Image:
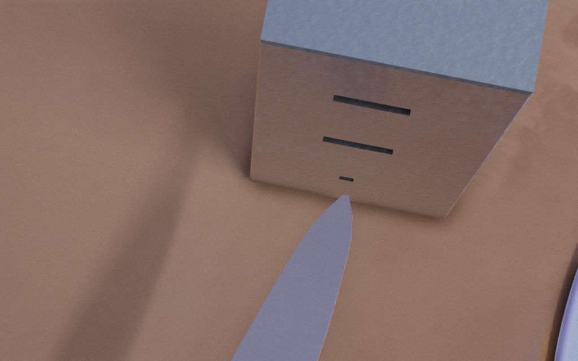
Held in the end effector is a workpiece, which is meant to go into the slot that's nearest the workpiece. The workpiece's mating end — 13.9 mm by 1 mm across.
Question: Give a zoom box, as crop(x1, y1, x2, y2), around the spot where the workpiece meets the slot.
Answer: crop(190, 31, 520, 361)
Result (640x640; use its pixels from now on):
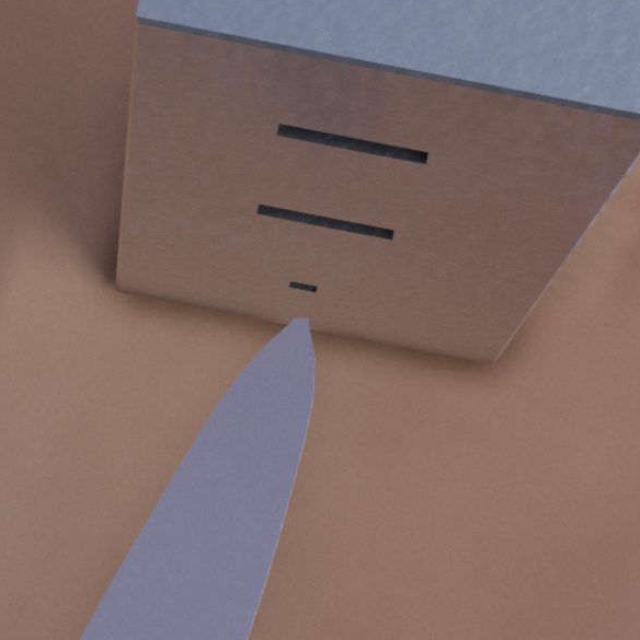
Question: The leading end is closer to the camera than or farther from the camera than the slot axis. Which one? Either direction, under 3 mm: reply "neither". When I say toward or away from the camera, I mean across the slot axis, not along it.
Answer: Closer
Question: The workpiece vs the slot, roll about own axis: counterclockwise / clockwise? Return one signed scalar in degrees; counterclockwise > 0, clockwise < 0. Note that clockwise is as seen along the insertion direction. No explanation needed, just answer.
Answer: 9
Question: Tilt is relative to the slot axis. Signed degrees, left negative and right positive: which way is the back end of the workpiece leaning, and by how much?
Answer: -12°
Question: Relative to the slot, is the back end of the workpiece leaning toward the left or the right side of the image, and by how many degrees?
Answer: Toward the left side, 12 degrees
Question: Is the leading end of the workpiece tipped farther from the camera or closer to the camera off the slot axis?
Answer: Farther
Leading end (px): (304, 318)
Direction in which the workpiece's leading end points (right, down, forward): [0.39, -0.89, 0.25]
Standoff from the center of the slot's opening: 15.6 mm
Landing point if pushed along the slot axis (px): (325, 203)
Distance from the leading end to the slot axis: 10.0 mm
